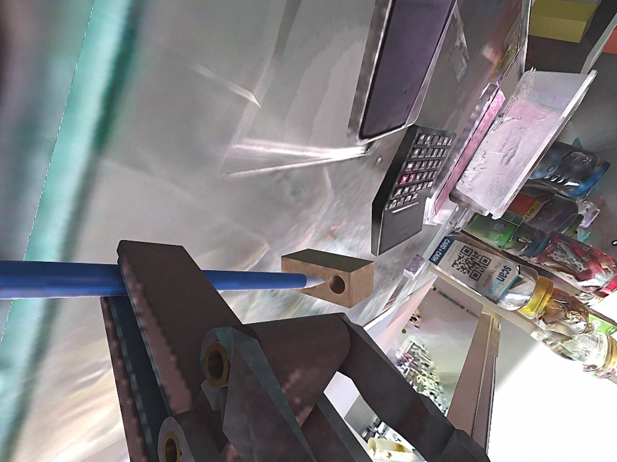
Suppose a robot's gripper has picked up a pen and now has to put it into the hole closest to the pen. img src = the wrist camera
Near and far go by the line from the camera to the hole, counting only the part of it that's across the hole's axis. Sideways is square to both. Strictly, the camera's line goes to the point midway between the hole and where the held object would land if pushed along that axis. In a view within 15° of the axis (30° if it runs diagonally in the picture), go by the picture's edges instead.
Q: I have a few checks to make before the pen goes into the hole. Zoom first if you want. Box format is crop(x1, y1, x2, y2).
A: crop(260, 240, 370, 350)
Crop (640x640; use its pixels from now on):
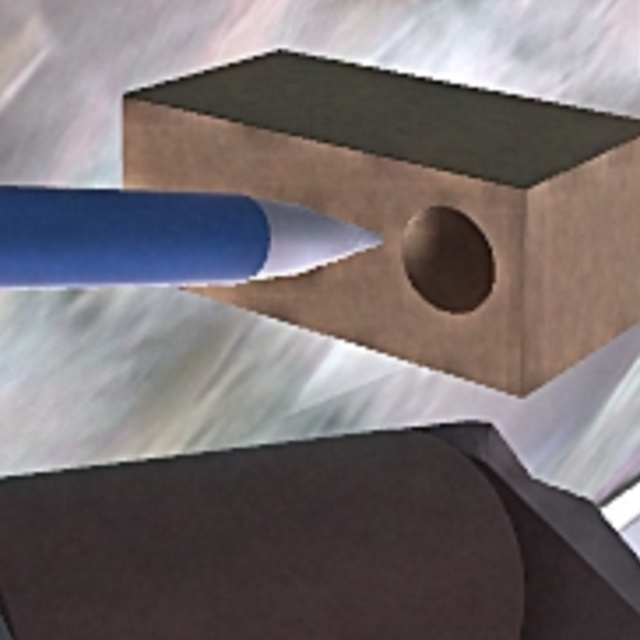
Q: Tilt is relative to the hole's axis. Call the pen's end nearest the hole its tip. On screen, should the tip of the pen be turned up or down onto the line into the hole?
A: up
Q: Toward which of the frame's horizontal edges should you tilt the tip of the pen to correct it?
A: Toward the top edge
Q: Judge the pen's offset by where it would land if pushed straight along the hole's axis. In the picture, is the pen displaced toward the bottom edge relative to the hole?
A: No
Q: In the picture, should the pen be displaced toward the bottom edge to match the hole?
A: Yes
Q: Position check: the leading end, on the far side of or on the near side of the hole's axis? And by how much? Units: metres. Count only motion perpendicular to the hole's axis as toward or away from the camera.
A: 0.0091 m to the near side
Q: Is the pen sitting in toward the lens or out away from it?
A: in
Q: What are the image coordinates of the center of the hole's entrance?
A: (447,259)
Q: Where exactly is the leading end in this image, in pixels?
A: (379,239)
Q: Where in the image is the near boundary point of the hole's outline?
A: (488,240)
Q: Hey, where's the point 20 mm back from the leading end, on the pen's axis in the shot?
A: (251,238)
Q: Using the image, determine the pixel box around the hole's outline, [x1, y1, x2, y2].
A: [401, 206, 495, 313]
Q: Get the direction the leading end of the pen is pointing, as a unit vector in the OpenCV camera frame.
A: [0.65, 0.13, 0.75]
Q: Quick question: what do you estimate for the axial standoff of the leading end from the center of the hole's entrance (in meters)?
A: 0.0206
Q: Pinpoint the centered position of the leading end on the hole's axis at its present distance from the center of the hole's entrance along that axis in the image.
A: (341,312)
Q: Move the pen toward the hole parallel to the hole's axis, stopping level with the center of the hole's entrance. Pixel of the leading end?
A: (485,191)
